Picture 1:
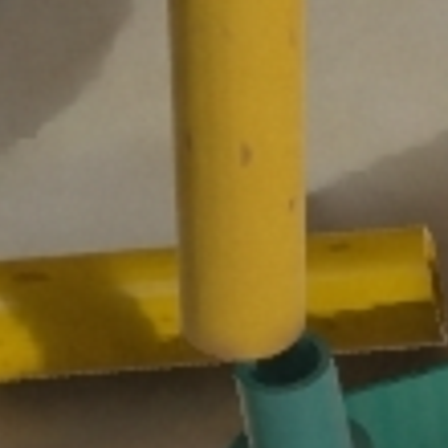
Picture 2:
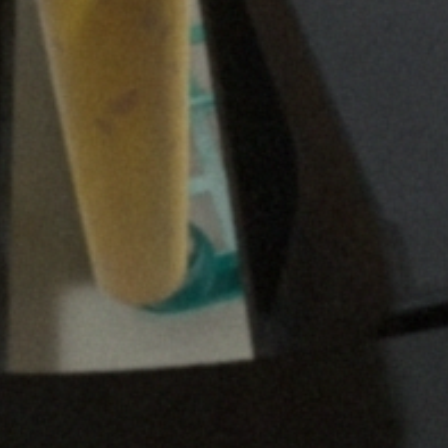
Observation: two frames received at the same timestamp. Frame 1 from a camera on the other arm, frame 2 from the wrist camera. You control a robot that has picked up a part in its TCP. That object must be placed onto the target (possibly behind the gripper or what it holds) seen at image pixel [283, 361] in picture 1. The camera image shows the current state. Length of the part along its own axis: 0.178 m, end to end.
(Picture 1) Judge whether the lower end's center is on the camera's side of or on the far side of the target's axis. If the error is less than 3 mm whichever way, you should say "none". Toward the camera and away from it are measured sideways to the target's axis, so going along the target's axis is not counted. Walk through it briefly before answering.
Lower end at [242, 320], target at [283, 361]
Gap along the axis ≈ 4.8 mm
Pushed straight on, it lands at [247, 342]
Its miss has a component of 25.1 px away from the camera
Scale that way ≈ 4.0 px/mm
Offset = 25.1 / 4.0 = 6.3 mm
Answer: Far side

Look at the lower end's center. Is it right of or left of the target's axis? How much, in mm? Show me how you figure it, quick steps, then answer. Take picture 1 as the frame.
Lower end at [242, 320], target at [283, 361]
Gap along the axis ≈ 4.8 mm
Pushed straight on, it lands at [247, 342]
Its miss has a component of 30.5 px left
Scale that way ≈ 6.37 px/mm
Offset = 30.5 / 6.37 = 4.8 mm
Answer: 4.8 mm left

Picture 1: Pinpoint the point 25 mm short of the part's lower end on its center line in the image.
[240, 197]

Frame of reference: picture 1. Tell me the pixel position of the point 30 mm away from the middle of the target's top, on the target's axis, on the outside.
[252, 216]

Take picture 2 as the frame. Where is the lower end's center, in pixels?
[140, 265]

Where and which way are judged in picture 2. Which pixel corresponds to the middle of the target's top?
[166, 244]

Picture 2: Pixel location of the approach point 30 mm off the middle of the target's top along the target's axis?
[165, 217]

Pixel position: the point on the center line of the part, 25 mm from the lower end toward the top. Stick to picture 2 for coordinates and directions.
[136, 227]

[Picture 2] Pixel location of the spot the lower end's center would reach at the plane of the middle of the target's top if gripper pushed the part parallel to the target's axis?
[140, 268]
